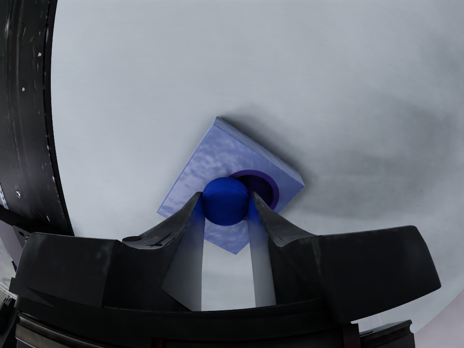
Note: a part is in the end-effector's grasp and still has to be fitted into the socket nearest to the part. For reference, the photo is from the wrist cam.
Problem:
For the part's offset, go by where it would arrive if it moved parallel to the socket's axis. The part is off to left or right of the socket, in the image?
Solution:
Left

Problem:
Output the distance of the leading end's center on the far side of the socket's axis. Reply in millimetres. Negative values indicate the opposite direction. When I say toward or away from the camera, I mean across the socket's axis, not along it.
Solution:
-0.4

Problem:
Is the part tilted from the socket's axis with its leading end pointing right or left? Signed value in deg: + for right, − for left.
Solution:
-3

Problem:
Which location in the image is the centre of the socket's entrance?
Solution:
x=249, y=196

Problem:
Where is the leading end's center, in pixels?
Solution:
x=225, y=197

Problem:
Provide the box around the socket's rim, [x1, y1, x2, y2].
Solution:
[224, 175, 273, 216]

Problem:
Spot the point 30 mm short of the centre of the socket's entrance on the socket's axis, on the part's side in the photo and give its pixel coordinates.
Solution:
x=250, y=225

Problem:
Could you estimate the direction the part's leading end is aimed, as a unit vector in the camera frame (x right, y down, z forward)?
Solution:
[-0.01, -0.45, 0.89]

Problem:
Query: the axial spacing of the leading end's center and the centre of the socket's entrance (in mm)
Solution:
2.3 mm

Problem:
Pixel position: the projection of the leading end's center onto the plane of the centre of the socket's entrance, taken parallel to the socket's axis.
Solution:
x=225, y=195
